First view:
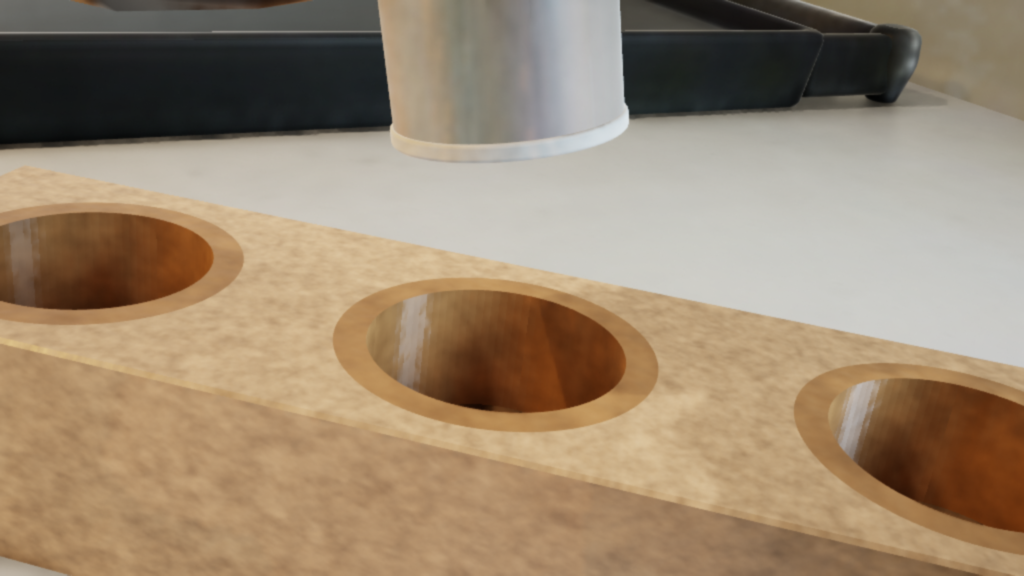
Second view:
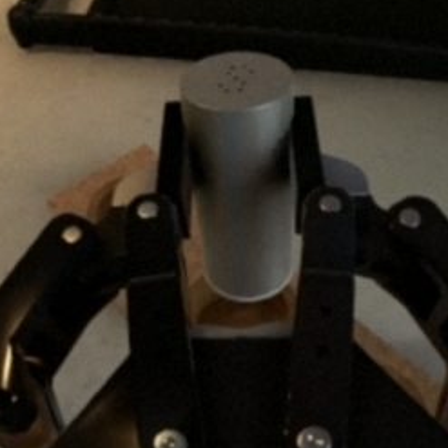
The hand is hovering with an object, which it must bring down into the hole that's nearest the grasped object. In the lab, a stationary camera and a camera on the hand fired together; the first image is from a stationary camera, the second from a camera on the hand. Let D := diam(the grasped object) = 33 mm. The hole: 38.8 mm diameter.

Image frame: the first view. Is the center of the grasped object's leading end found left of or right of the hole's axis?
left

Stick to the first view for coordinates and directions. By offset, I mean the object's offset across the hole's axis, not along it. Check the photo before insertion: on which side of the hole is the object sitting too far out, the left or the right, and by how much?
The left, 1.7 mm

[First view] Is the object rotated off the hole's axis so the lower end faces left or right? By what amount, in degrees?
11.1 deg right

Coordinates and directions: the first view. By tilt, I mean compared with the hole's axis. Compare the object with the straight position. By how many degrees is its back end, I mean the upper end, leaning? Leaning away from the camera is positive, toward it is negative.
+2.4°

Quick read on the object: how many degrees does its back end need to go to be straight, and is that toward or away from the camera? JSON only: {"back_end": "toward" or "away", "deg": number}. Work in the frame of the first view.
{"back_end": "toward", "deg": 2.4}

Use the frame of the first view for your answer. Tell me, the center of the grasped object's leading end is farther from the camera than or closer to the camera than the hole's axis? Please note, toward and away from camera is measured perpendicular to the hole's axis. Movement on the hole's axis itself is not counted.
farther

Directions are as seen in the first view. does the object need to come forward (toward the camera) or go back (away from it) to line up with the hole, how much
forward, 1.6 mm
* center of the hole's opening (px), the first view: (497, 345)
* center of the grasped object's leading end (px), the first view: (510, 131)
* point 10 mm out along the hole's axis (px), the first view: (504, 283)
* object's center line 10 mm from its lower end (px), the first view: (503, 59)
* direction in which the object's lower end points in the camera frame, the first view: [0.08, 0.93, 0.36]
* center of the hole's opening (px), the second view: (242, 311)
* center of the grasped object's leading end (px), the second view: (248, 266)
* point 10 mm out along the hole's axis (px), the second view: (244, 300)
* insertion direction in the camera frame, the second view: [-0.10, 0.77, 0.63]
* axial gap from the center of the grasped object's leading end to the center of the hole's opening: 32.2 mm
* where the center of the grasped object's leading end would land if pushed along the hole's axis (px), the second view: (240, 306)
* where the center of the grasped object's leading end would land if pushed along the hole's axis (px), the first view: (486, 338)

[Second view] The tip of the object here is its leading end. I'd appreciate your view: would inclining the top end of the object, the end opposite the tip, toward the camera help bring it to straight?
Yes

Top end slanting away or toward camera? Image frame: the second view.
away
